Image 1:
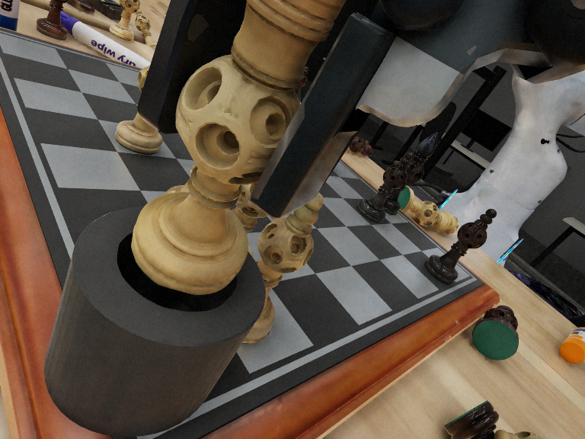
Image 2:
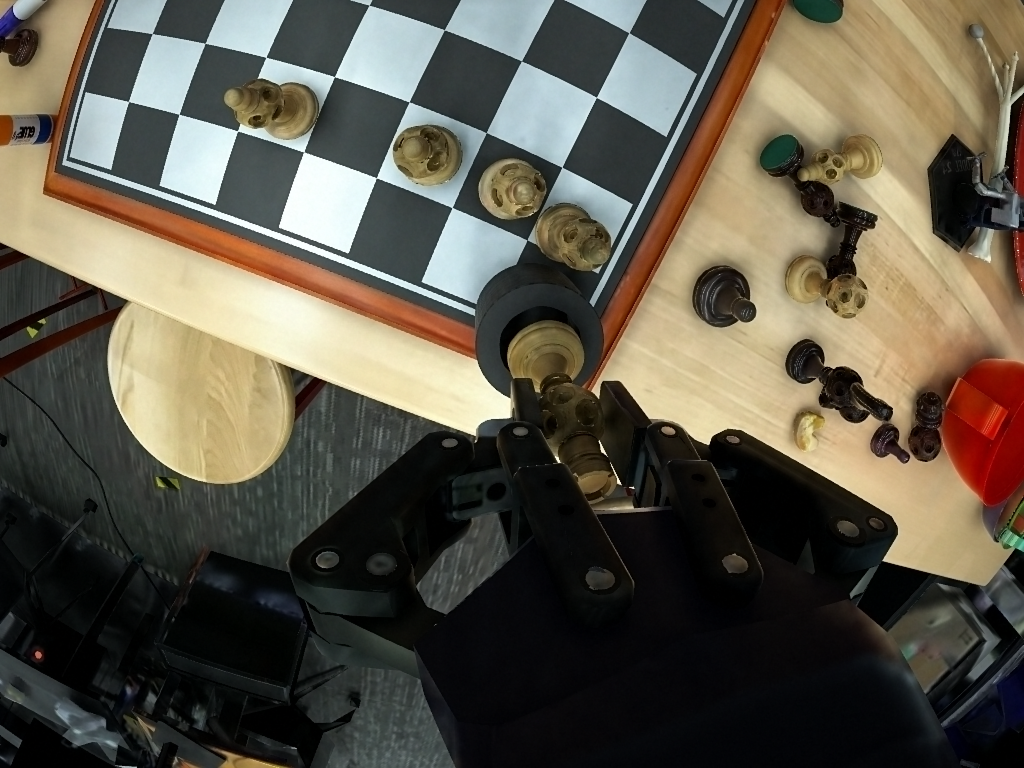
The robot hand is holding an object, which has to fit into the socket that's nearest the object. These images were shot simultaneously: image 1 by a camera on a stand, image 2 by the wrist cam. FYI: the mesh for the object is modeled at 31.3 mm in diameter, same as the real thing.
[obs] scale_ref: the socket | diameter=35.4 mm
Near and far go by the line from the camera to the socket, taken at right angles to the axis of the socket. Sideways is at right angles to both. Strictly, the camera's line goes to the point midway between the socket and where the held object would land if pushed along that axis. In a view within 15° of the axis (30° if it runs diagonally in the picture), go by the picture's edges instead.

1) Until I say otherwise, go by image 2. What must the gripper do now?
Tilt the object's rear end 13° towards the camera, pivoting on its leading end. Then slide it straight in.
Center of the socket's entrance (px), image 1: [181, 263]
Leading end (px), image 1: [189, 249]
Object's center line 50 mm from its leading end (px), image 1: [252, 101]
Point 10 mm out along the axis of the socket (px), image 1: [192, 238]
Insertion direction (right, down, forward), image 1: [-0.46, 0.77, 0.44]
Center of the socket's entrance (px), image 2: [540, 346]
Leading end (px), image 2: [543, 351]
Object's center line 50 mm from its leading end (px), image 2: [573, 432]
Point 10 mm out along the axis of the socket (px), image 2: [544, 354]
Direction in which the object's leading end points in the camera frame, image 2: [-0.15, -0.59, 0.79]
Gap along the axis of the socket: 6 mm
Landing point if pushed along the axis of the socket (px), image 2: [541, 346]
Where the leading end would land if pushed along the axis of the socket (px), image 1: [182, 264]
